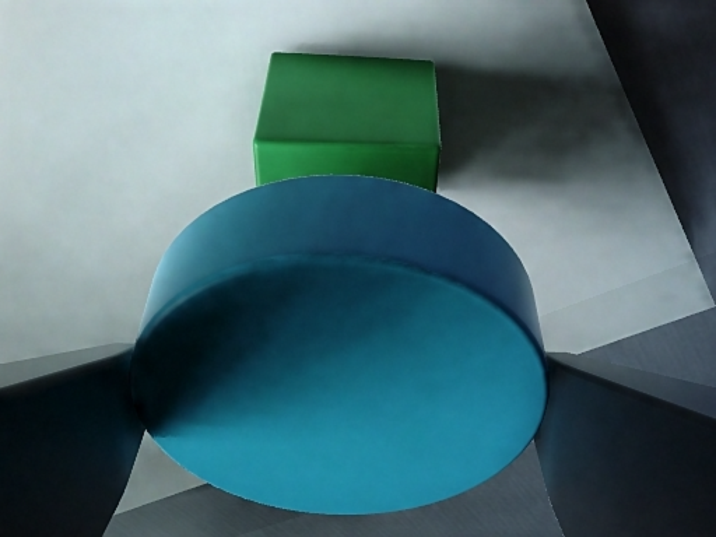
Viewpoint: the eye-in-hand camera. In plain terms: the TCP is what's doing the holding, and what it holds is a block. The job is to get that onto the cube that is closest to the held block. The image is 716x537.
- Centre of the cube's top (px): (345, 217)
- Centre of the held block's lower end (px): (342, 323)
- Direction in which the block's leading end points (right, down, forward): [0.02, -0.69, 0.72]
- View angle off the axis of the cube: 40°
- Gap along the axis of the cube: 20 mm
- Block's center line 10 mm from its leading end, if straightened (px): (339, 381)
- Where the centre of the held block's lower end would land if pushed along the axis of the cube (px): (347, 229)

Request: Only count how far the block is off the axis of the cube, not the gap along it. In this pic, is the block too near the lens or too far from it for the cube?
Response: Too far

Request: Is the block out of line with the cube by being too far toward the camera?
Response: No

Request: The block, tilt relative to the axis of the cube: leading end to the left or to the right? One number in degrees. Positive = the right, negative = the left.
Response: -1

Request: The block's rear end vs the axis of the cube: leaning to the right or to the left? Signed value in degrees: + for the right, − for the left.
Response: 1

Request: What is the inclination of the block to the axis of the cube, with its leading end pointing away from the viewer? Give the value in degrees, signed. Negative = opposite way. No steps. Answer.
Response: 0
